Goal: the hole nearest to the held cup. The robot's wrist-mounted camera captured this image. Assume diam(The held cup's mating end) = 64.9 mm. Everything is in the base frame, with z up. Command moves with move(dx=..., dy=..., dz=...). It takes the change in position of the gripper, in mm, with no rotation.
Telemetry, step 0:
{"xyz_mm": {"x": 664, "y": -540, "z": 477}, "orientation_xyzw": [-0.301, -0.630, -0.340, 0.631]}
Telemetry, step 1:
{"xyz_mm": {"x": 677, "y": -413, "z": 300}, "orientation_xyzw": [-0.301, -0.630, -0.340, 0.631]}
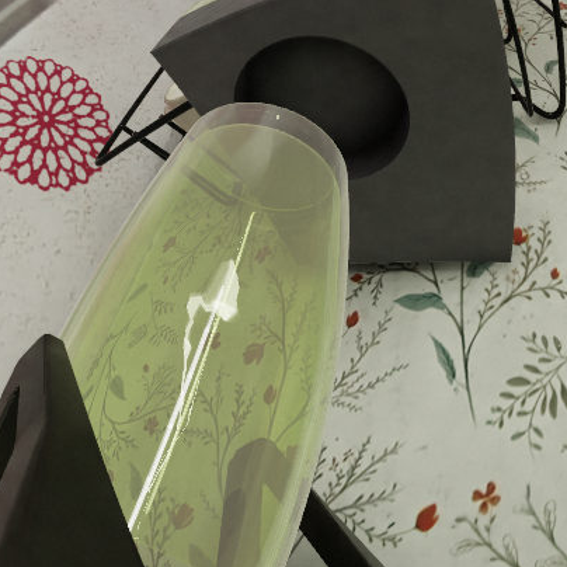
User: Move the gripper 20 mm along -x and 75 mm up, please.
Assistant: move(dx=-20, dy=0, dz=75)
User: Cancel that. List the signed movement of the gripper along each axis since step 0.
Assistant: {"x": 13, "y": 127, "z": -177}
